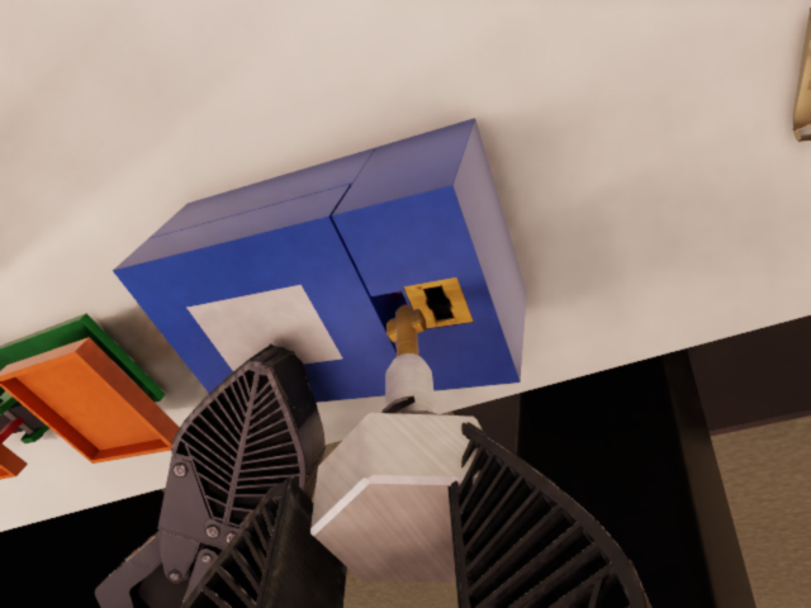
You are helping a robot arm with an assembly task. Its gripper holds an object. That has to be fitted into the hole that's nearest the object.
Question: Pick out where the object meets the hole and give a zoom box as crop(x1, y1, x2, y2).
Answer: crop(300, 210, 510, 420)
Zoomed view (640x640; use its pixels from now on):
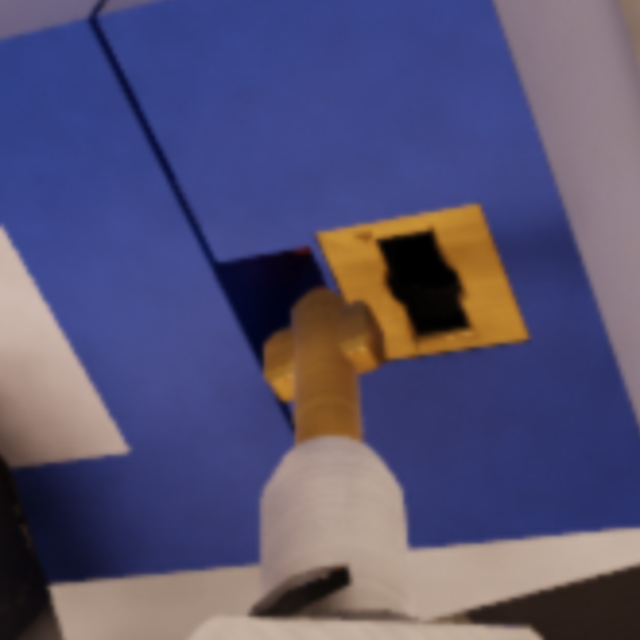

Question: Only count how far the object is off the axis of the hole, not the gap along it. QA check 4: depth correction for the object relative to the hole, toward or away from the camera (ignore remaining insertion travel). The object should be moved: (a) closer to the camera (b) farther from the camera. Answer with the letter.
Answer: b

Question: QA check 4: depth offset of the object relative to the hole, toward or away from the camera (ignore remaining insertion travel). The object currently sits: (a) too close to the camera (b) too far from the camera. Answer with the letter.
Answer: a

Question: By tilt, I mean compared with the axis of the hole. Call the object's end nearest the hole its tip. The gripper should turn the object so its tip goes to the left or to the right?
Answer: So the tip goes to the right.

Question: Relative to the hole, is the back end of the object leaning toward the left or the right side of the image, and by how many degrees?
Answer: Toward the right side, 13 degrees

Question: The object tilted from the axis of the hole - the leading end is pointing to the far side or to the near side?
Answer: Far side
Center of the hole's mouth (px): (423,287)
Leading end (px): (321,297)
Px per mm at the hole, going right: 9.7
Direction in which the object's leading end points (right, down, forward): [-0.03, -0.60, 0.80]
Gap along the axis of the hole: 9.7 mm
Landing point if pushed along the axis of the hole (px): (342,239)
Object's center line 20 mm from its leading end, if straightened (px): (272,436)
